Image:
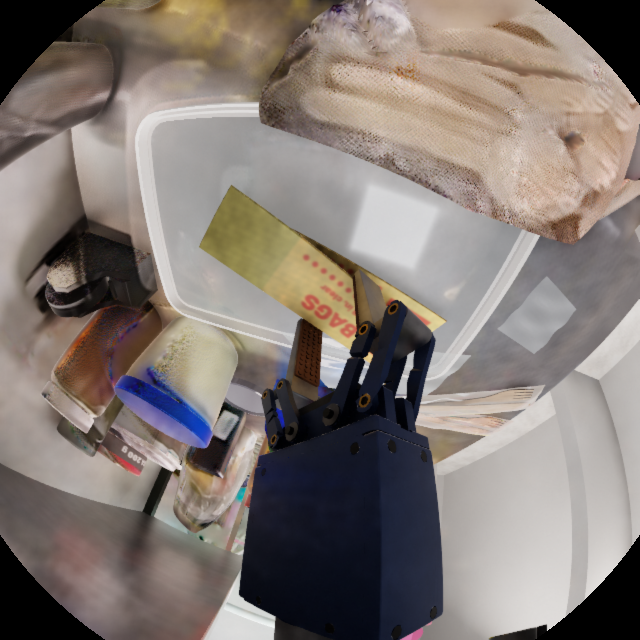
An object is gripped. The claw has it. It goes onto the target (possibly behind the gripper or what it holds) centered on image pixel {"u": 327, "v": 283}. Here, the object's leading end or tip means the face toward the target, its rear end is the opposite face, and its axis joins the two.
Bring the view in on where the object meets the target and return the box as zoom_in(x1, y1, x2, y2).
zoom_in(50, 70, 430, 450)
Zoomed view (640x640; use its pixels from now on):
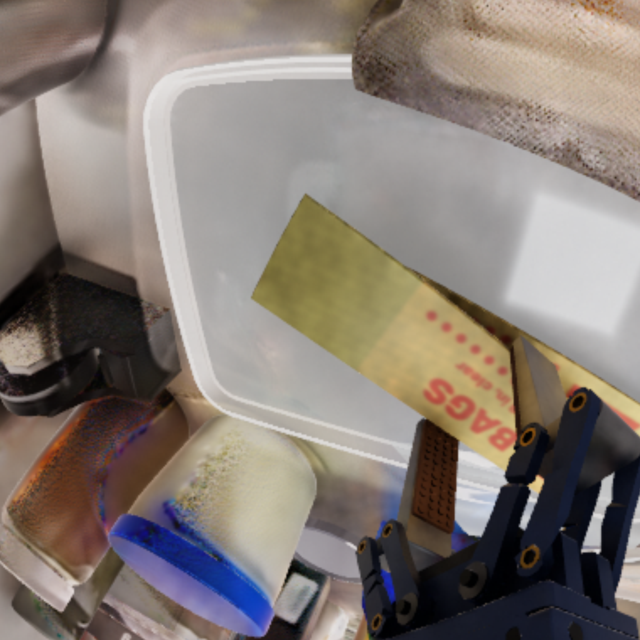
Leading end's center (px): [462, 382]
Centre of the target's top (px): [467, 359]
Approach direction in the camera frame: [0.22, -0.68, 0.70]
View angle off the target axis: 37°
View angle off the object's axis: 38°
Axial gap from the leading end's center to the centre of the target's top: 0.014 m
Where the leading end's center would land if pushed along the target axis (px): [469, 363]
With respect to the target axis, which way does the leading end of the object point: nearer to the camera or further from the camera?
Further
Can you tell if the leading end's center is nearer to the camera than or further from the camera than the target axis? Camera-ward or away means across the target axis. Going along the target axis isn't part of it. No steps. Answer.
Further
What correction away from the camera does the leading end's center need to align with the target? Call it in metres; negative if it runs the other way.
-0.002
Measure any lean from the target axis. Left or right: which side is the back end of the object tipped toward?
Right
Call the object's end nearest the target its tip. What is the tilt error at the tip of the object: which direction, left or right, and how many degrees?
Left, 9°
